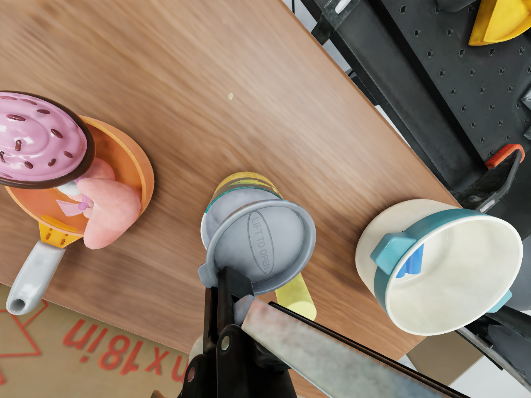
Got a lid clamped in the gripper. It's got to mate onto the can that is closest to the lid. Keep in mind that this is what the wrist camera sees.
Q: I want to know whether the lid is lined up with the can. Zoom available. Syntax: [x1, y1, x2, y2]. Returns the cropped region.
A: [140, 120, 340, 320]
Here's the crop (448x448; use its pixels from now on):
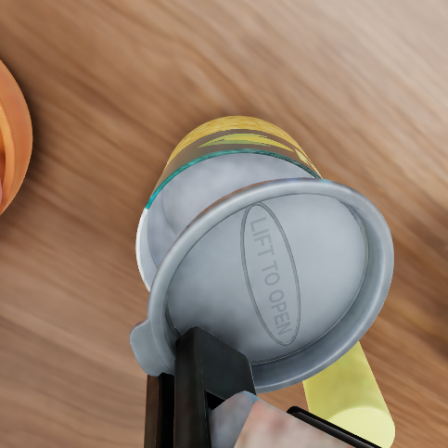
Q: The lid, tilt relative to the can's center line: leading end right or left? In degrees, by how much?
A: left, 11.6 deg
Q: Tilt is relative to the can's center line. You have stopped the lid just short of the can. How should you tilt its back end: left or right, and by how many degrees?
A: Left, 11.6°
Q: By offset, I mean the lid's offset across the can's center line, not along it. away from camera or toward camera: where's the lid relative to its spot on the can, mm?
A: away from camera, 1 mm
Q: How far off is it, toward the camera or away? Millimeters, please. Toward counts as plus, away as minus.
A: -1 mm
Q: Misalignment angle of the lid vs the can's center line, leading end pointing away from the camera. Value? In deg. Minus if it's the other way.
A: -6.4
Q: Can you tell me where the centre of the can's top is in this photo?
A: (244, 250)
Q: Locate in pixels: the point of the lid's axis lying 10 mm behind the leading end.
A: (284, 300)
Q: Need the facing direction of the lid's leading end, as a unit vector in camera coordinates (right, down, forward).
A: [-0.32, -0.38, 0.87]
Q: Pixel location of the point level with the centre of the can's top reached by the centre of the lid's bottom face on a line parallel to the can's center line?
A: (267, 249)
